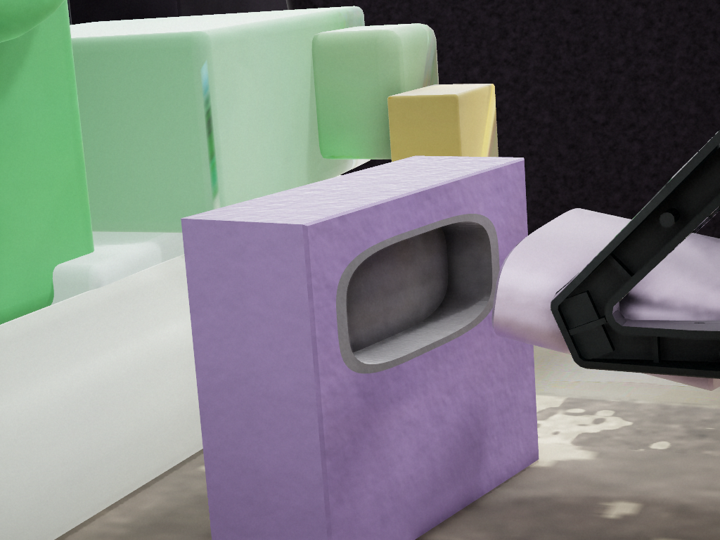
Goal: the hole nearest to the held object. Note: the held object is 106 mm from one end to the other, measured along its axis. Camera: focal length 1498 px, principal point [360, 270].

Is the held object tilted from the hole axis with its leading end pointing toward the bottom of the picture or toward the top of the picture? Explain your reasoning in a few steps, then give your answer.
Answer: Leading end at [535, 267]
30 mm back along its center line: [674, 300]
If it were straight, that would be at [669, 276]
The difference has a component of 24.1 px toward the bottom of the picture
At about 5.0 px/mm, that's 24.1 / 5.0 = 4.8 mm
Its rear end leans asin(4.8 / 30) = 9° that way, so its leading end points toward the top of the picture
Final answer: up
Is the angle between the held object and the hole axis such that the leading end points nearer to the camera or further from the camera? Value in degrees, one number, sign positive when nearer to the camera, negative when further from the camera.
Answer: 11
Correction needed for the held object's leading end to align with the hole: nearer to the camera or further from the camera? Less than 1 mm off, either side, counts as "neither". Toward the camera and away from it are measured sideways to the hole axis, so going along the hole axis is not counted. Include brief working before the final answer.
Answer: Leading end at [535, 267], hole at [424, 289]
Gap along the axis ≈ 19.0 mm
Pushed straight in, it lands at [457, 262]
Its miss has a component of 30.6 px further from the camera
Scale that way ≈ 2.45 px/mm
Offset = 30.6 / 2.45 = 12.5 mm
Final answer: nearer
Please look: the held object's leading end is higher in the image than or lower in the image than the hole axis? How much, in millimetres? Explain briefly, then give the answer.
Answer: Leading end at [535, 267], hole at [424, 289]
Gap along the axis ≈ 19.0 mm
Pushed straight in, it lands at [457, 262]
Its miss has a component of 29.2 px toward the top of the picture
Scale that way ≈ 4.69 px/mm
Offset = 29.2 / 4.69 = 6.2 mm
Final answer: 6.2 mm higher
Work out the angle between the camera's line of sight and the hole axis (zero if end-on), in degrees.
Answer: 58
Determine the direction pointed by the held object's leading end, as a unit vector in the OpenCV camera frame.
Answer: [-0.89, -0.22, 0.40]
